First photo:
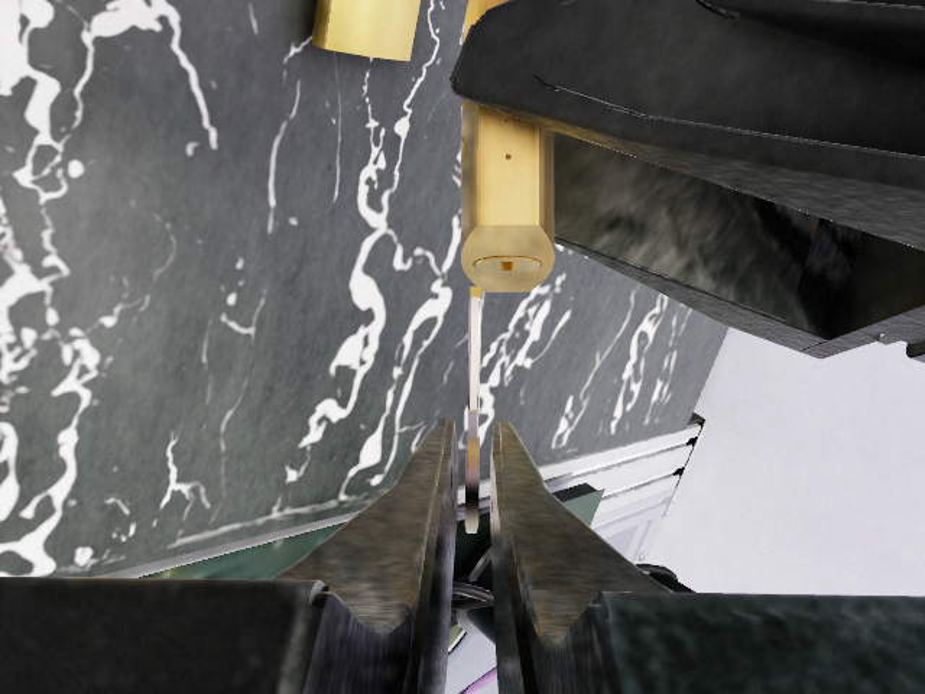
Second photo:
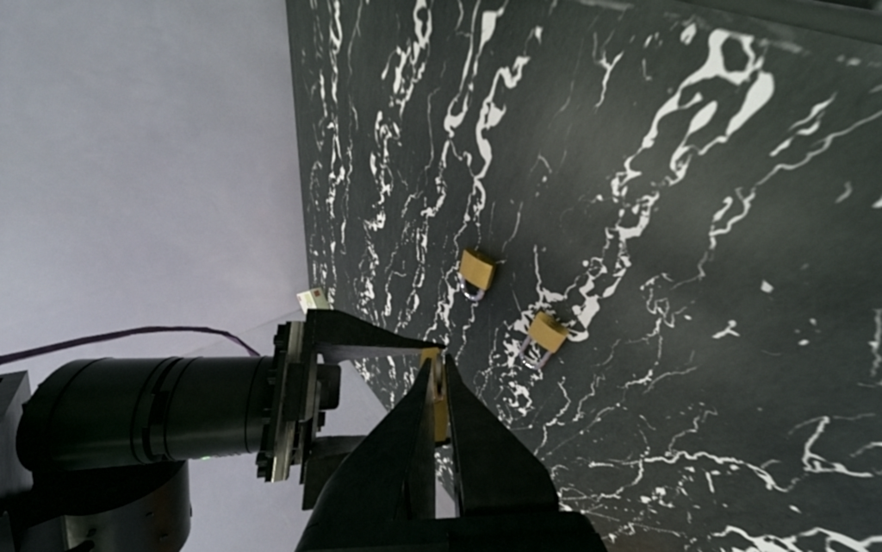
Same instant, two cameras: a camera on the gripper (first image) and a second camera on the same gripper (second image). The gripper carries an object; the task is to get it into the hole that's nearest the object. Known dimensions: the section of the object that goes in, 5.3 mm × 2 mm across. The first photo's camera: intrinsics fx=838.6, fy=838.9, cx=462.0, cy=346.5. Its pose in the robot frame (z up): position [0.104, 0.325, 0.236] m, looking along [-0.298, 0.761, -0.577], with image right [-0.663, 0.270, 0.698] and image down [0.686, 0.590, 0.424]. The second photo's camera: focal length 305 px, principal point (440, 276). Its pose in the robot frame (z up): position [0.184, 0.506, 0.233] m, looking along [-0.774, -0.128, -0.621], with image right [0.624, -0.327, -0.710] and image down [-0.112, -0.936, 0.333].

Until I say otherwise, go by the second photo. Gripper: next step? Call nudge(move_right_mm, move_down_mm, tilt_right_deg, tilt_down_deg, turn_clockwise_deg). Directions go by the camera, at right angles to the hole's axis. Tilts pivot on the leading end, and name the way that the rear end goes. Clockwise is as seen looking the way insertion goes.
nudge(-5.4, 0.4, 0, 9, -1)
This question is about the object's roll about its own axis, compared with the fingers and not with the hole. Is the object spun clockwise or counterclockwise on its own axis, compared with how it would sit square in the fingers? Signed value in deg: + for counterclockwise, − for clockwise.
1.1
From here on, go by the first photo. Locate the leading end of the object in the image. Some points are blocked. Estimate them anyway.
(475, 286)
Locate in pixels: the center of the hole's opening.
(507, 265)
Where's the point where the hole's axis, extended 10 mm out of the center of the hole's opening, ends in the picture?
(507, 324)
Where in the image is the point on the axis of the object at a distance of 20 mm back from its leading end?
(473, 404)
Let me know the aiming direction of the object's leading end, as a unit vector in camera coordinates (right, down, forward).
[0.01, -1.00, -0.03]
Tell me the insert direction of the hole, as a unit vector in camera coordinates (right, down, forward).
[0.01, -0.99, 0.13]
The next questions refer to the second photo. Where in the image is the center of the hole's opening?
(433, 392)
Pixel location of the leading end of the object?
(443, 391)
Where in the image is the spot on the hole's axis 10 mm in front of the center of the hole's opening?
(431, 391)
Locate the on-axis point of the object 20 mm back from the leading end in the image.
(441, 383)
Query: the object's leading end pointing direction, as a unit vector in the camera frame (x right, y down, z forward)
[0.05, 0.52, 0.85]
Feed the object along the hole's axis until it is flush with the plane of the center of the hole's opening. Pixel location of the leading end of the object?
(443, 391)
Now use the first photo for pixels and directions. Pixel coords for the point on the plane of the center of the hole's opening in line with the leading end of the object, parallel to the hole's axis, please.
(475, 265)
